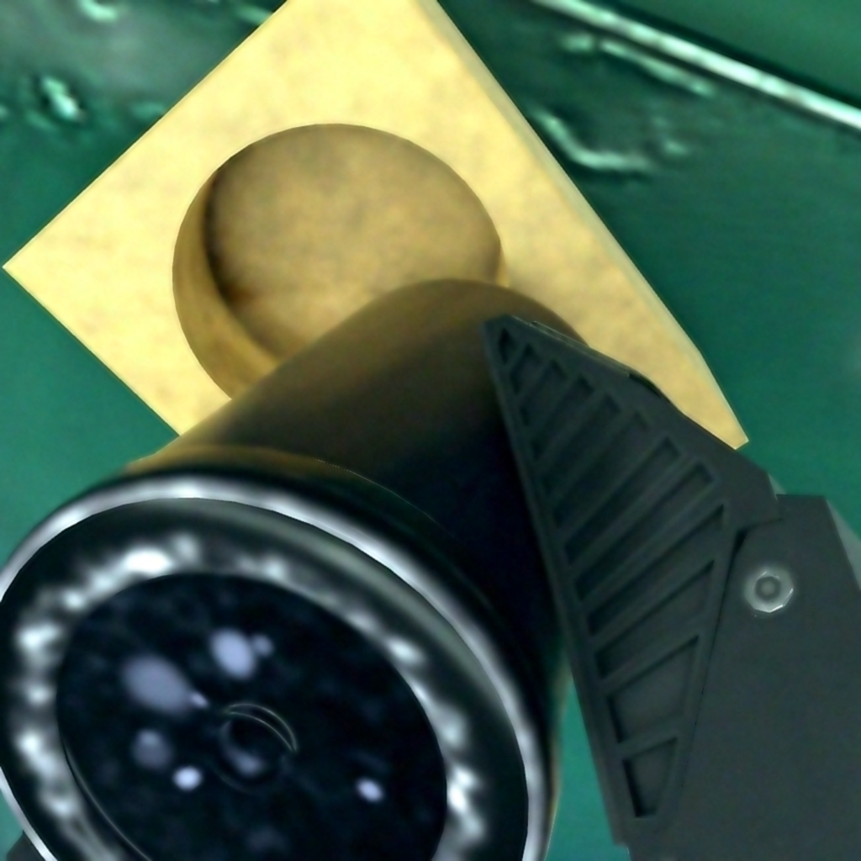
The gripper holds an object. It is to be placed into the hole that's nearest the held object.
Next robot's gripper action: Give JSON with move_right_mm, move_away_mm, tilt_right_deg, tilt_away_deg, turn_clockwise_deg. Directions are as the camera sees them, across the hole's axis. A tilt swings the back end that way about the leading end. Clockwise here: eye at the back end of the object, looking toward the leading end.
{"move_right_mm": -24.8, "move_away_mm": -22.0, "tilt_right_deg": 15, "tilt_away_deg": 7, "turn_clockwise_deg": 0}

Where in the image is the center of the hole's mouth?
(340, 295)

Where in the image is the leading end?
(460, 435)

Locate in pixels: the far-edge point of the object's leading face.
(440, 574)

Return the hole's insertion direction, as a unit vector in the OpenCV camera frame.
[0.01, -0.48, 0.88]

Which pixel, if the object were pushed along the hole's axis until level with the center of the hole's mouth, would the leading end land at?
(459, 409)

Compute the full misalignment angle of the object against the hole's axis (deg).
16°
